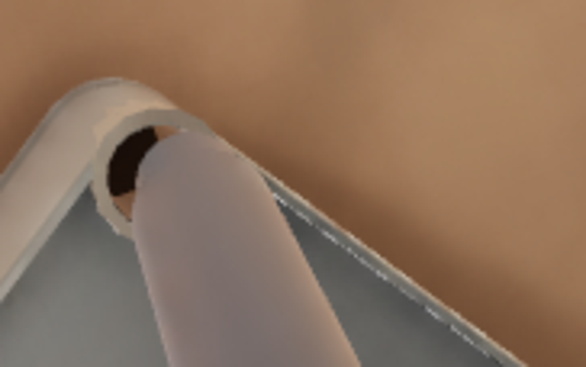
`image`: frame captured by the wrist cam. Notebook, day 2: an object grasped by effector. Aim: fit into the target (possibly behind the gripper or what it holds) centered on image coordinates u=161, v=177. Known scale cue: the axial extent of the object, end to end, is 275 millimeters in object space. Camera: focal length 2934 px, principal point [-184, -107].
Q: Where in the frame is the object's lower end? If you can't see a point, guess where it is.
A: [189, 184]
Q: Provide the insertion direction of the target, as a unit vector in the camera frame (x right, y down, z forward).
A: [0.00, 0.03, 1.00]
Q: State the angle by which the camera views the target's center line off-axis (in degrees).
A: 8°
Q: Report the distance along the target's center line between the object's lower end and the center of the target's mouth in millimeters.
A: Hard to tell when looking along the axis: about 0 to 28 mm. A side view would settle it.
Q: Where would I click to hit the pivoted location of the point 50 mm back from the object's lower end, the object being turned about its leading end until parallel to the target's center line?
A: [254, 219]
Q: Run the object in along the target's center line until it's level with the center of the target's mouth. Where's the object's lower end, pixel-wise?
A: [183, 180]
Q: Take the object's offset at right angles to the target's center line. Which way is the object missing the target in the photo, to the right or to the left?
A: It's missing it to the right.
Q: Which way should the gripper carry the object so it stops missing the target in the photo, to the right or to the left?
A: It should carry it to the left.
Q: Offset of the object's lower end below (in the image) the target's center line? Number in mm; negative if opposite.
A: +0.4
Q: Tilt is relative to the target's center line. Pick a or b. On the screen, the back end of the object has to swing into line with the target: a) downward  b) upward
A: b
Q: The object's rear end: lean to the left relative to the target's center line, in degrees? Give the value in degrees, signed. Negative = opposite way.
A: +2
